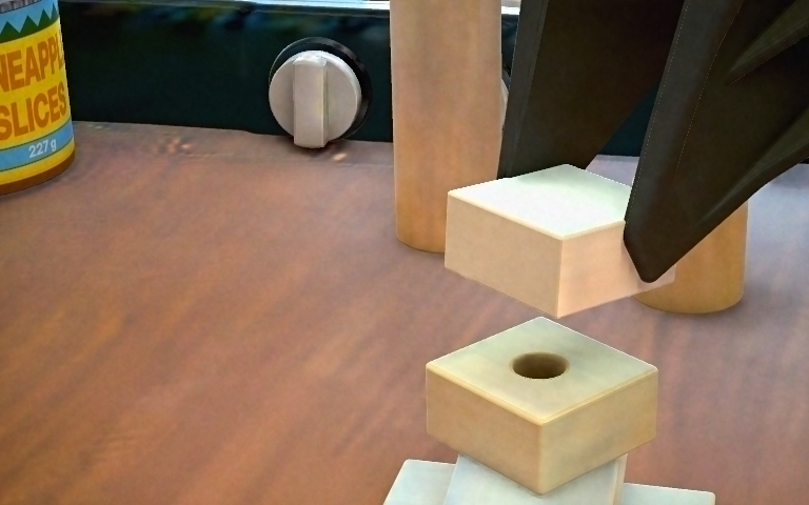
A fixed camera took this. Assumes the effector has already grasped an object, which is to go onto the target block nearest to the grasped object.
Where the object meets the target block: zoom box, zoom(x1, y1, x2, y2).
zoom(300, 75, 730, 505)
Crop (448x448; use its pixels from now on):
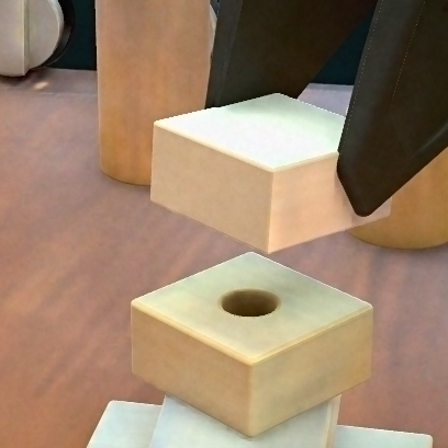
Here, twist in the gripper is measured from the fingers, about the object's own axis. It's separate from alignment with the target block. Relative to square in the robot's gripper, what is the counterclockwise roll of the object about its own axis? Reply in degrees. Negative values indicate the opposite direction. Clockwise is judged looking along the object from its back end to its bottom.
-2
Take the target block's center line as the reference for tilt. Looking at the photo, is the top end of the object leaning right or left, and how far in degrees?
Right, 3°
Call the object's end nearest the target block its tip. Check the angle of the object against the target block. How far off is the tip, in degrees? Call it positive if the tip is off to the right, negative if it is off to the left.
-3°
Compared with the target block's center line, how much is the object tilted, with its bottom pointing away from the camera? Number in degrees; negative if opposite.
-3
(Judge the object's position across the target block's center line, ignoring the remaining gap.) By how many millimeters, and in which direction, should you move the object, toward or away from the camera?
3 mm toward the camera
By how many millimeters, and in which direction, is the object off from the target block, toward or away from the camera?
3 mm away from the camera
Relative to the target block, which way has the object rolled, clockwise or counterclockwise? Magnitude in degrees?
1° clockwise
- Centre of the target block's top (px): (251, 302)
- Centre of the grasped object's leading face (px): (269, 209)
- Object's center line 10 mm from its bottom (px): (273, 153)
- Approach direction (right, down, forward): [0.03, 0.92, 0.39]
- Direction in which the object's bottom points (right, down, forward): [-0.03, 0.94, 0.35]
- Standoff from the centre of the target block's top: 17 mm
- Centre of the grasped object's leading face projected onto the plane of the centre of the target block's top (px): (268, 295)
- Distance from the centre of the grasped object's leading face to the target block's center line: 4 mm
